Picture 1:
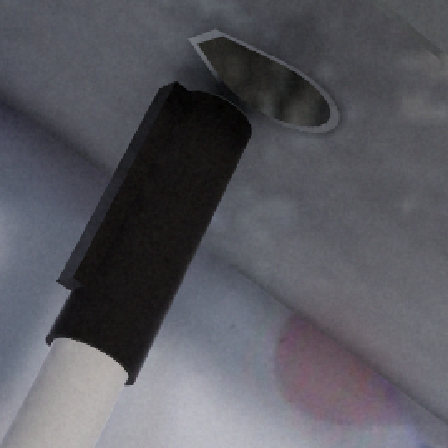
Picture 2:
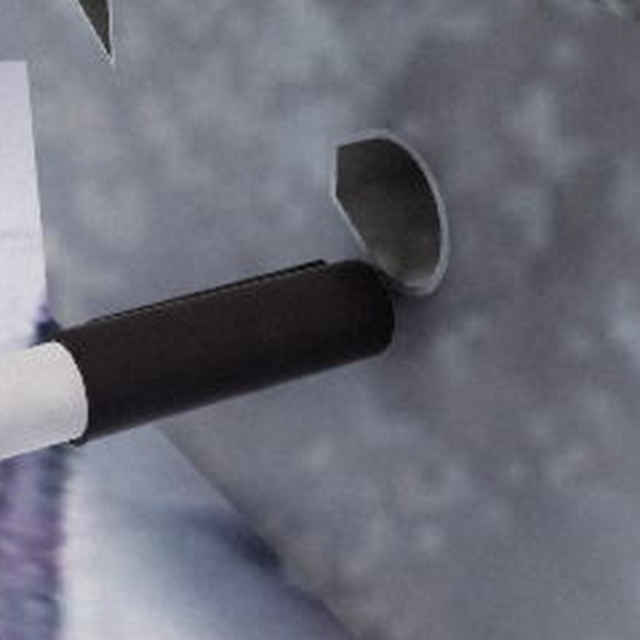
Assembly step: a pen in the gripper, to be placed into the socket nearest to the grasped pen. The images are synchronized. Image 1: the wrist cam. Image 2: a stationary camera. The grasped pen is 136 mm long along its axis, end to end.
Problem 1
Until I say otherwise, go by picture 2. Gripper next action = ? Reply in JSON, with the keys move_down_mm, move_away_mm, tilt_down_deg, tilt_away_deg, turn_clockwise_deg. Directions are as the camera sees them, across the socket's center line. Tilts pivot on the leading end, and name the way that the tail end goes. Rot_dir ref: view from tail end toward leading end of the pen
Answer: {"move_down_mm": -7.9, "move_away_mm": -6.8, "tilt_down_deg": 4, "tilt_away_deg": 4, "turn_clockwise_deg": 0}
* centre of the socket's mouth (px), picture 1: (264, 83)
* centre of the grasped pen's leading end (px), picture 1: (209, 107)
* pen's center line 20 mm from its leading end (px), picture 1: (137, 248)
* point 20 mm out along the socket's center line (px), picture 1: (182, 231)
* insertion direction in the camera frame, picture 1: [0.47, -0.81, 0.35]
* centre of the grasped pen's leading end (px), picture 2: (363, 301)
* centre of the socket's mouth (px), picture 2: (386, 207)
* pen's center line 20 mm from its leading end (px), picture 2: (189, 348)
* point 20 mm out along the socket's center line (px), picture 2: (205, 269)
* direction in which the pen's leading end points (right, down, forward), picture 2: [0.92, -0.24, 0.31]
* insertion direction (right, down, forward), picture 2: [0.92, -0.31, 0.24]
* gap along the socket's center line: 2.0 mm
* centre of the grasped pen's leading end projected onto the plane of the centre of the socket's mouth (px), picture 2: (380, 295)
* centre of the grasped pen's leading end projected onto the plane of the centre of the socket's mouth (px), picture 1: (217, 93)
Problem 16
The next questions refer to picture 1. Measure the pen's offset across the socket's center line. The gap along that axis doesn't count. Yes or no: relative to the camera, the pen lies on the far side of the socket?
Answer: Yes
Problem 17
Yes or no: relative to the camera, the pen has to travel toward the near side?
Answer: Yes
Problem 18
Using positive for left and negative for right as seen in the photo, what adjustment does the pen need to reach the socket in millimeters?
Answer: -4.2 mm
